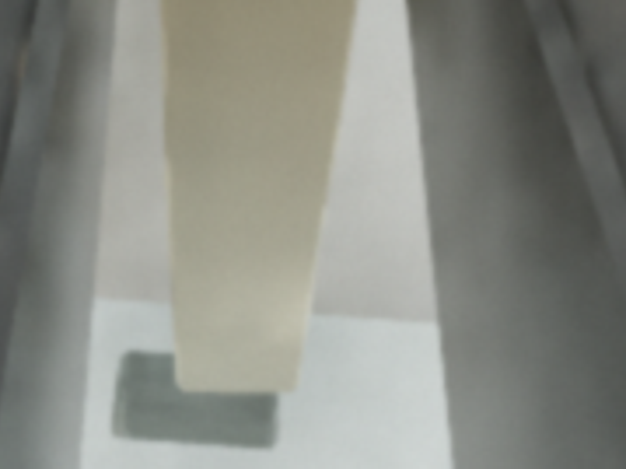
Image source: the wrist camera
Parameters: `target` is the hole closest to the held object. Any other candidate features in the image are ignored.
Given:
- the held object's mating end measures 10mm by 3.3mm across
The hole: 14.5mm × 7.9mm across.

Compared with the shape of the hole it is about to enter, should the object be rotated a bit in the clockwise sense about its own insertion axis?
Yes

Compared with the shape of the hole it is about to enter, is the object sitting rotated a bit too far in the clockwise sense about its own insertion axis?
No

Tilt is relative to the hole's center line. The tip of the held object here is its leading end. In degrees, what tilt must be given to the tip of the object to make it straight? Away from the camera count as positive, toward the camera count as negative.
-2°

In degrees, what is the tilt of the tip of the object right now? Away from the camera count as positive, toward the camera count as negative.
+2°

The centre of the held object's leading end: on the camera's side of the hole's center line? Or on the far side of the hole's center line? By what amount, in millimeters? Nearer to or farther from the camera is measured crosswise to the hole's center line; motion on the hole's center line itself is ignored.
4.5 mm to the camera's side

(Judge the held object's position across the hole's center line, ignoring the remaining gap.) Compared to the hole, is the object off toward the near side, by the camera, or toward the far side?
Toward the near side, 4.5 mm.

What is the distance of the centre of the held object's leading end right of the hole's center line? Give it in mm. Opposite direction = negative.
3.4
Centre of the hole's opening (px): (196,398)
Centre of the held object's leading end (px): (237,372)
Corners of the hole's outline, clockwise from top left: (118,348), (282,360), (277,450), (109,437)
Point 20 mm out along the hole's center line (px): (196,316)
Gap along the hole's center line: 20.3 mm
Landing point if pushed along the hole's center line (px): (234,452)
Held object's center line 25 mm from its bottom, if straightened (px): (242,252)
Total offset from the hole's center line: 5.6 mm
